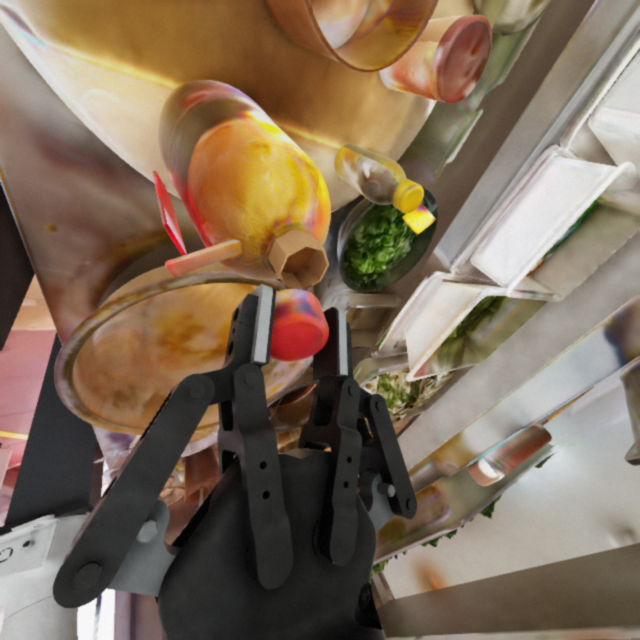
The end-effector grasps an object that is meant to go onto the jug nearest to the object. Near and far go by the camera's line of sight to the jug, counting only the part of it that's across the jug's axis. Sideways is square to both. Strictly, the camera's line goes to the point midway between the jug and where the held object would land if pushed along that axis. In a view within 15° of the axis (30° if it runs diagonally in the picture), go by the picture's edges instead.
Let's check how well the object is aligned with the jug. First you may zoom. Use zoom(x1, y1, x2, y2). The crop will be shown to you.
zoom(200, 230, 360, 390)
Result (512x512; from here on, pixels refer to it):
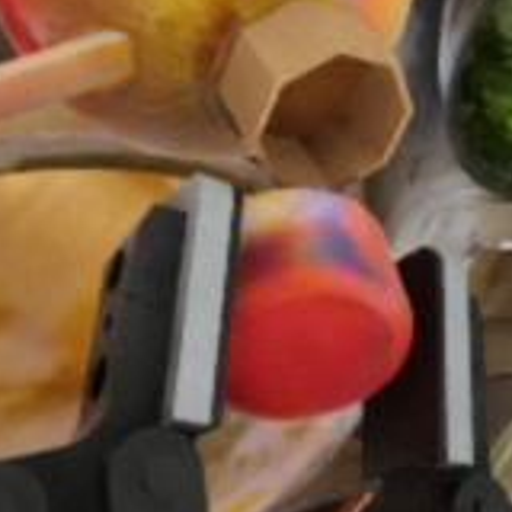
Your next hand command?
Tilt the object's tail end 10 degrees to the right and 6 degrees away from the viewer, pivoting on its leading end. Move the object 20 mm to the right and 13 mm toward the viewer. Then slide it straight on.
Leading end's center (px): (286, 265)
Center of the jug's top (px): (335, 126)
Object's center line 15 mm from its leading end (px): (301, 326)
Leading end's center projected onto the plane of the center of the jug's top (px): (269, 234)
